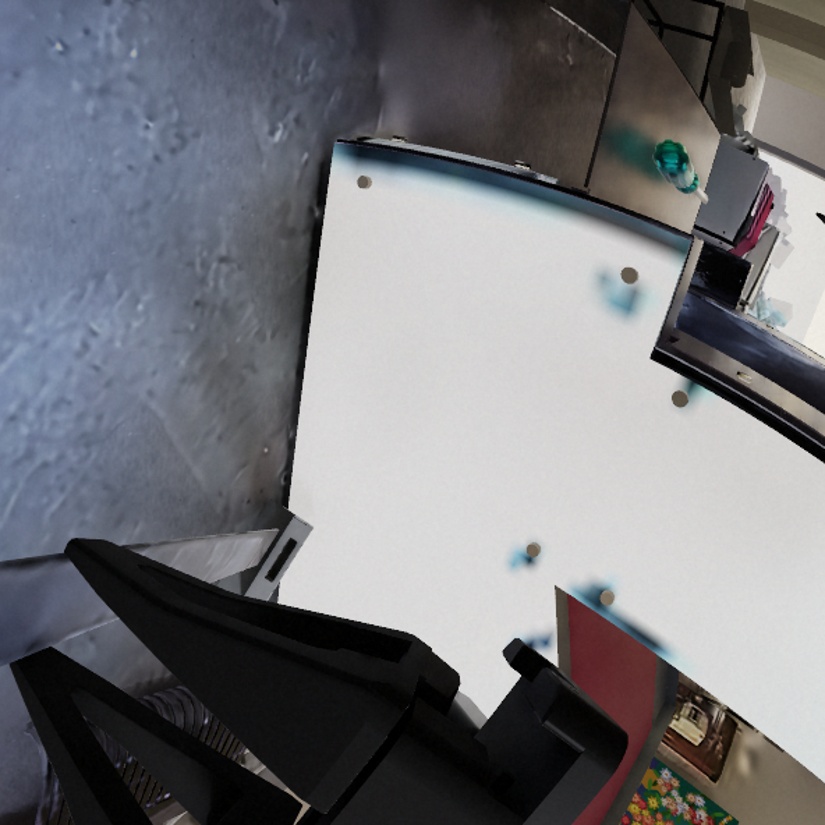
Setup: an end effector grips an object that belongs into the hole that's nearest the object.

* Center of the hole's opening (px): (280, 559)
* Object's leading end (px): (267, 546)
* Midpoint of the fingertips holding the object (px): (52, 599)
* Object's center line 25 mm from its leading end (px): (259, 548)
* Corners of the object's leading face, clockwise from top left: (277, 529), (279, 530), (257, 564), (255, 563)
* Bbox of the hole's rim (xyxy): [264, 536, 298, 582]

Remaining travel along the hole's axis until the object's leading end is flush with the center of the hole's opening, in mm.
Hard to tell from nearly end-on: roughly 0 to 13 mm. A side view would settle it.
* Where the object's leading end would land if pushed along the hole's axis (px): (268, 546)

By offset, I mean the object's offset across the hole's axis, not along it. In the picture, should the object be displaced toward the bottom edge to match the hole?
Yes

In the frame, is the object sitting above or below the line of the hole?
Above

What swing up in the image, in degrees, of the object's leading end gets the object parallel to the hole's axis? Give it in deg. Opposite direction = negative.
1
